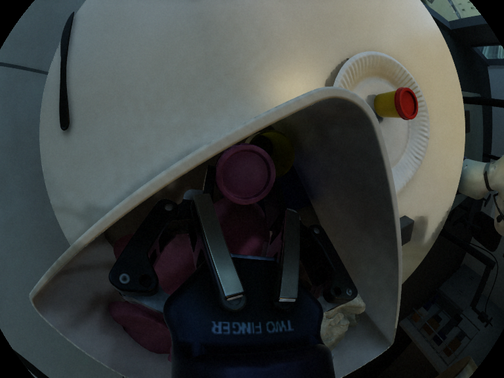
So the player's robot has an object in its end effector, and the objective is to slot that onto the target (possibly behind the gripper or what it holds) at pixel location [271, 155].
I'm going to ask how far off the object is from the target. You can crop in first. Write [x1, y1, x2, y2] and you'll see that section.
[170, 100, 340, 270]
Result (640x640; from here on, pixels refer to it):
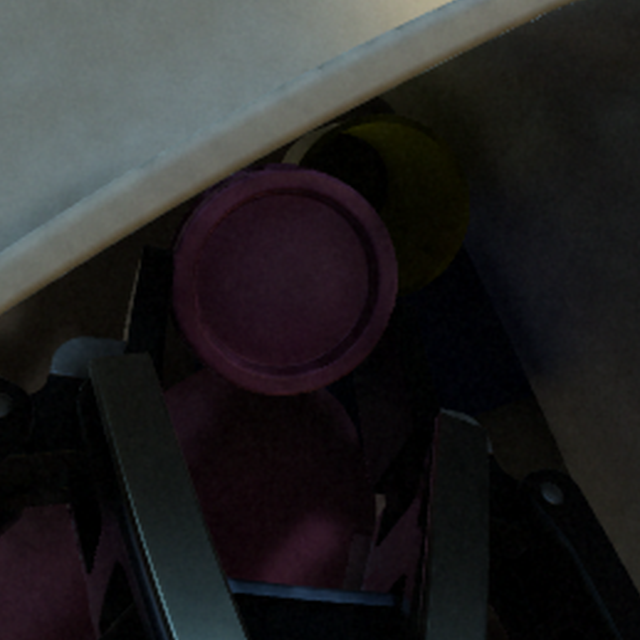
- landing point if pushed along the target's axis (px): (271, 264)
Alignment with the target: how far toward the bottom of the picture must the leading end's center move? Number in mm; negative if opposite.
-12.5
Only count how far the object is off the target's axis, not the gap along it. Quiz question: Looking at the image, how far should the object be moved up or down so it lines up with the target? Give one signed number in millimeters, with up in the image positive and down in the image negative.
+12.5 mm
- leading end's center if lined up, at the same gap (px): (399, 218)
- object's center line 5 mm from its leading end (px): (284, 281)
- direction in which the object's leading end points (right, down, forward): [-0.24, -0.21, 0.95]
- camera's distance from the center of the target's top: 17.7 cm
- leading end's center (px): (279, 278)
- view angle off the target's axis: 17 degrees
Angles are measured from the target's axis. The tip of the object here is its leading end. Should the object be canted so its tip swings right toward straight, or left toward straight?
Right
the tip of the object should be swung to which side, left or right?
right
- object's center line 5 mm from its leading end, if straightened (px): (282, 283)
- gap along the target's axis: 14.9 mm
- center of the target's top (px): (381, 208)
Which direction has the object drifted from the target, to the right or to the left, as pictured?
It has drifted to the left.
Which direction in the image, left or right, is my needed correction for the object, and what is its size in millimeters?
Right, 26.1 mm
